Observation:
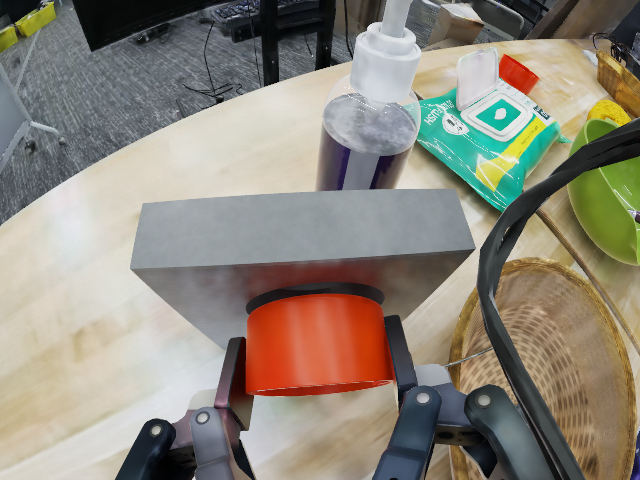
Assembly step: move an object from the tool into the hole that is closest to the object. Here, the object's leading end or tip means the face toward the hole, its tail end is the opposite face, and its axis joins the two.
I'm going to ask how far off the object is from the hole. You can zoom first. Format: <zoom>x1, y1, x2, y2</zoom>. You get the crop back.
<zoom>200, 160, 490, 450</zoom>
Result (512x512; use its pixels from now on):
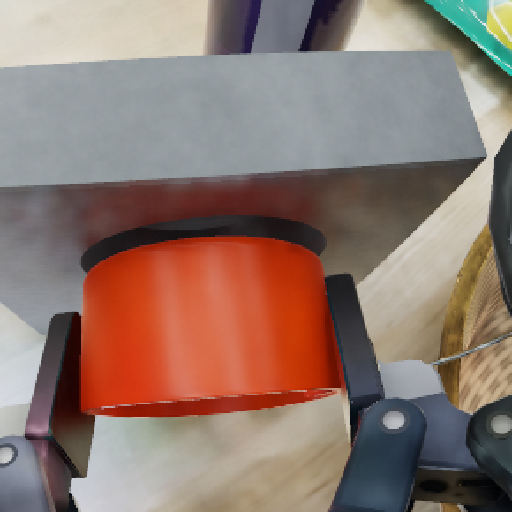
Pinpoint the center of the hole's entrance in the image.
[204, 261]
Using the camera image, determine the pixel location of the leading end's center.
[203, 275]
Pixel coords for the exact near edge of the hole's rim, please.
[200, 216]
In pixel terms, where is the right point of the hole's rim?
[324, 248]
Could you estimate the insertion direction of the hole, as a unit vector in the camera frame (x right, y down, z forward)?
[-0.09, -0.87, 0.48]
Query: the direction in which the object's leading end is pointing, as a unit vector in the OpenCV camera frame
[-0.08, -0.86, 0.50]
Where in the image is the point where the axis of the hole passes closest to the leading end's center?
[205, 274]
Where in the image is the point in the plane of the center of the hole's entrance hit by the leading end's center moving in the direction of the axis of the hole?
[201, 262]
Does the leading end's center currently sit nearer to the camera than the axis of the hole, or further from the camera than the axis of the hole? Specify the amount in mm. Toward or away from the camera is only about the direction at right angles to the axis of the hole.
Further, 0.8 mm
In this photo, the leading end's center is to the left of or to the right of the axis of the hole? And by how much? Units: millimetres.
Left, 0.6 mm
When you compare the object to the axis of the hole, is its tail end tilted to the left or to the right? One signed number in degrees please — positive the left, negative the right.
0
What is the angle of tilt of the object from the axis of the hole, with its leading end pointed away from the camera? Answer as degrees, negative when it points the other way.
1
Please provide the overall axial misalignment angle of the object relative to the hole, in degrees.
1°
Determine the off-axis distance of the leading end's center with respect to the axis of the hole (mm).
1.0 mm
